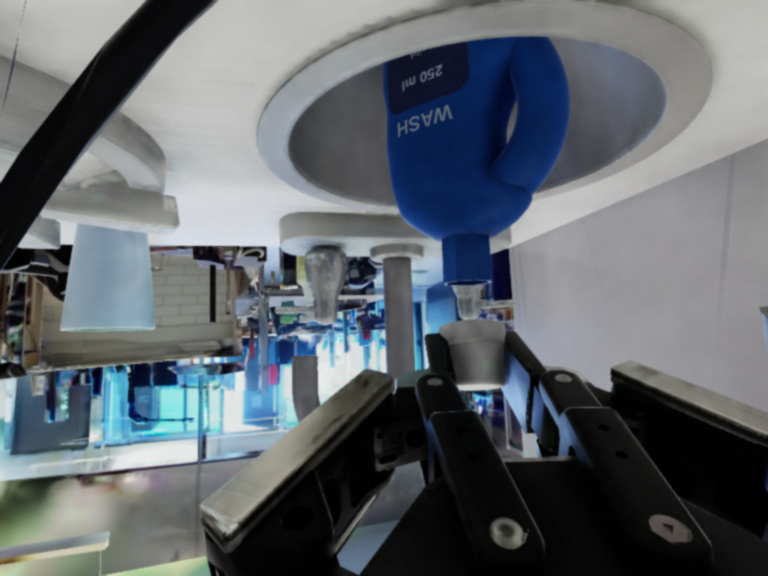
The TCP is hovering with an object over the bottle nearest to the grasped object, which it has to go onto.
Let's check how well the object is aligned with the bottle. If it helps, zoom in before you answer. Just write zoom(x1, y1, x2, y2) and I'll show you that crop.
zoom(410, 270, 570, 430)
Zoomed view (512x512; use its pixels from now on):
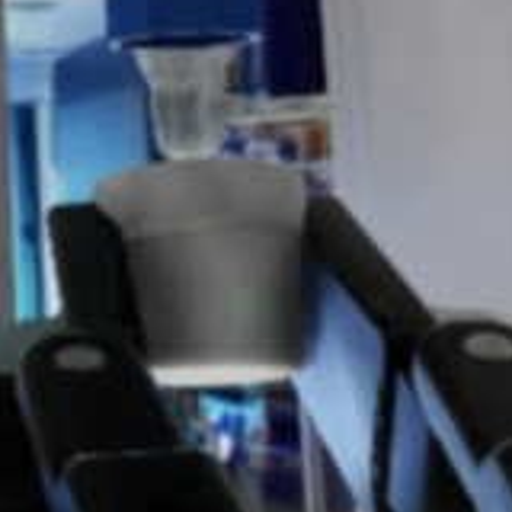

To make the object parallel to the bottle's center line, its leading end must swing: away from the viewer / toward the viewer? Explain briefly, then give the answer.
If it were straight, the object would be seen about 89° from end-on
It's seen about 76° from end-on
Its tail end leans 89 - 76 = 13° toward the viewer, so its leading end points away from the viewer
Final answer: toward

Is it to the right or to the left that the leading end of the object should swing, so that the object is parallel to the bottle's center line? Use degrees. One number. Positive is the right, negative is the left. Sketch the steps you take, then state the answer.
Leading end at [195, 184]
20 mm back along its center line: [208, 350]
If it were straight, that would be at [205, 351]
The difference has a component of 3.1 px to the right
At about 8.61 px/mm, that's 3.1 / 8.61 = 0.4 mm
Its tail end leans asin(0.4 / 20) = 1° that way, so its leading end points to the left
Final answer: 1
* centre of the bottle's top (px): [184, 42]
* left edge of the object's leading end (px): [90, 190]
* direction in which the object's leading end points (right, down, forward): [-0.01, -0.94, 0.33]
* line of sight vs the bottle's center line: 83 deg

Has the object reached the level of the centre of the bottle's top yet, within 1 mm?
no
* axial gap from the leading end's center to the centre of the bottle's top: 18.1 mm
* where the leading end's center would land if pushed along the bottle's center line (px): [186, 37]
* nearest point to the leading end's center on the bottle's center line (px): [192, 184]
